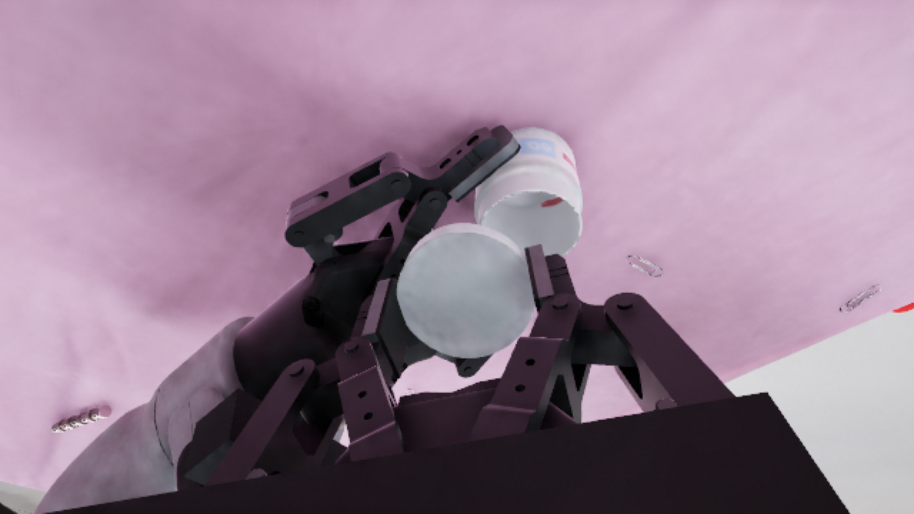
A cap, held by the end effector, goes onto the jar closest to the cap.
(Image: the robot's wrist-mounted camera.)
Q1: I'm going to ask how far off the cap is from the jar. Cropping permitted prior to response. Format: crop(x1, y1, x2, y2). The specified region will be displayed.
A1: crop(210, 30, 630, 450)
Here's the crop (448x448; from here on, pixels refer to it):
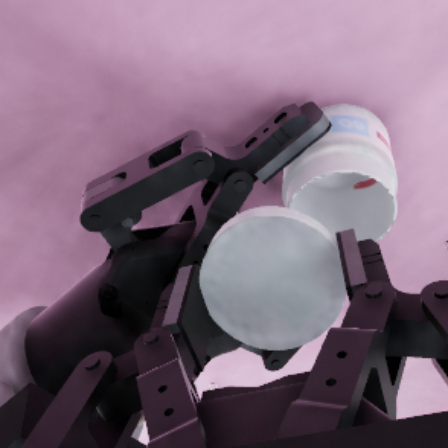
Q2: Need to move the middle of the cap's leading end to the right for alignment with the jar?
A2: Yes
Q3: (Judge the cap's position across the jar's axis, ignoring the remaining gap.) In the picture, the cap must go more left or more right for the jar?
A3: More right
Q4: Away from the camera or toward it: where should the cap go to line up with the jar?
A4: Toward it
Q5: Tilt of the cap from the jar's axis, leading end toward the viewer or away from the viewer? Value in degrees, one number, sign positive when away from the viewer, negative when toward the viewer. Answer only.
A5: 24.3
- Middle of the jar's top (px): (340, 214)
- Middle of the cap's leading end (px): (274, 272)
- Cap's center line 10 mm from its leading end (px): (272, 283)
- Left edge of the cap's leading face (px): (204, 272)
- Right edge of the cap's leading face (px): (345, 272)
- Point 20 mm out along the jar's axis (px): (343, 249)
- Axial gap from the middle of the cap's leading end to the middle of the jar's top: 27 mm
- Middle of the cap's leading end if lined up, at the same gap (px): (344, 261)
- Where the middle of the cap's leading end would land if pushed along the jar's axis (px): (276, 225)
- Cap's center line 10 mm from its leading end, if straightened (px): (273, 292)
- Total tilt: 24.3°
